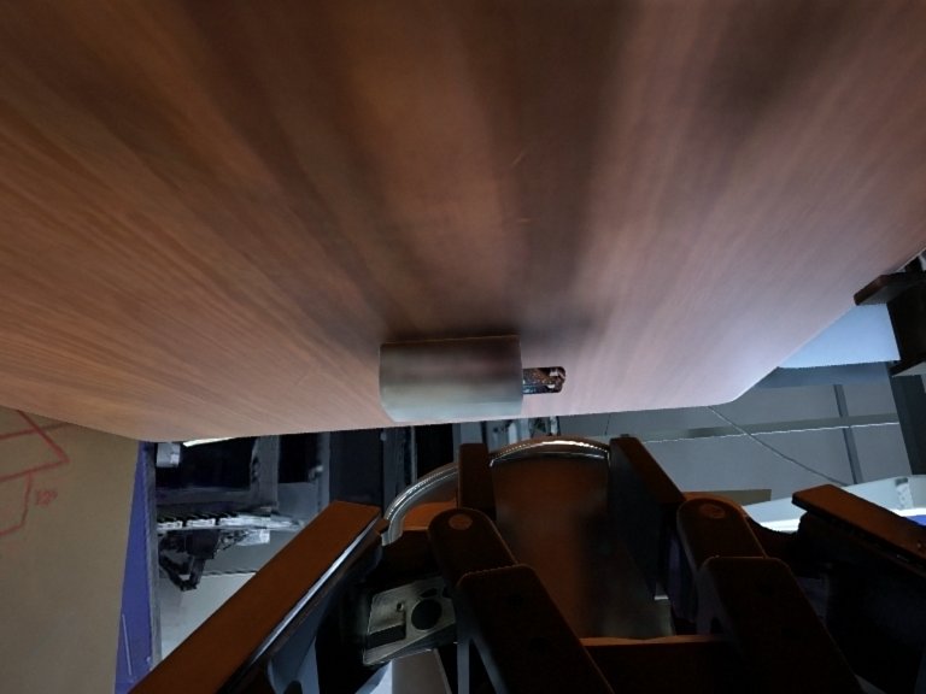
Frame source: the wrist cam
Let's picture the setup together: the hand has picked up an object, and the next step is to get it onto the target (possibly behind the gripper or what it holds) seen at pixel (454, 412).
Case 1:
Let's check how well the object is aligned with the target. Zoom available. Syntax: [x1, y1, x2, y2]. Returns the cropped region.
[330, 284, 740, 694]
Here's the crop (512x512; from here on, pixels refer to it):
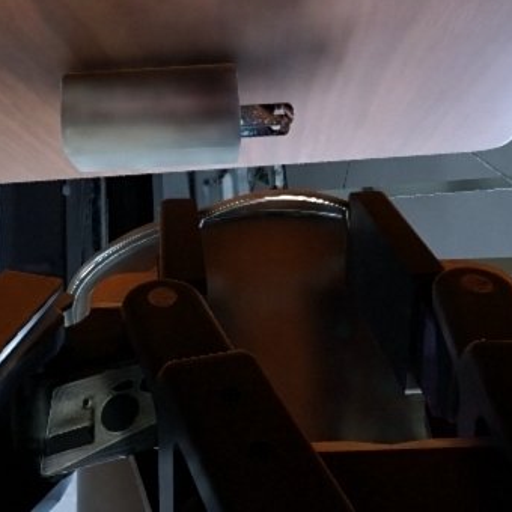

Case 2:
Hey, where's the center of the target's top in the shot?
(155, 160)

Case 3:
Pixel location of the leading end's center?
(246, 298)

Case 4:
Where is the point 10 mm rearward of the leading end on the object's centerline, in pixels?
(251, 334)

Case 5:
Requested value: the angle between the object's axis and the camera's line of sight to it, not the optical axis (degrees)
64 degrees

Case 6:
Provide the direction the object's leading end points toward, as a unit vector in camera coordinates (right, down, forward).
[-0.06, -0.75, 0.66]

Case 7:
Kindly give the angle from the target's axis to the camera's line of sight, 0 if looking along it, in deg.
79 degrees

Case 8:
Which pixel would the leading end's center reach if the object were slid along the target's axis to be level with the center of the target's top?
(236, 155)

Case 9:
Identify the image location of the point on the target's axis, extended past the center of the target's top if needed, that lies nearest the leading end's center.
(161, 302)

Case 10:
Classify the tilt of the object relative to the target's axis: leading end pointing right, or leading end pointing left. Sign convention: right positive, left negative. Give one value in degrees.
-2

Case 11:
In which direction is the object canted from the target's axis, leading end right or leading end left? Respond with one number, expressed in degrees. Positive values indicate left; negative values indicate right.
2

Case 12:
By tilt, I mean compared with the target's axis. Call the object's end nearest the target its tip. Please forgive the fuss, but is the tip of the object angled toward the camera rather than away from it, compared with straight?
No

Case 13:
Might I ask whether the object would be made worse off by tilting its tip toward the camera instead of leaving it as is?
No

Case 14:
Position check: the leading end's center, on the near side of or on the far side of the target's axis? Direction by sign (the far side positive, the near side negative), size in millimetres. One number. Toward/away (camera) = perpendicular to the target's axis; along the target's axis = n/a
-1.0

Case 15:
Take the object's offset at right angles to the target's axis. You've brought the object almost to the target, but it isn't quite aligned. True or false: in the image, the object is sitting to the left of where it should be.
False
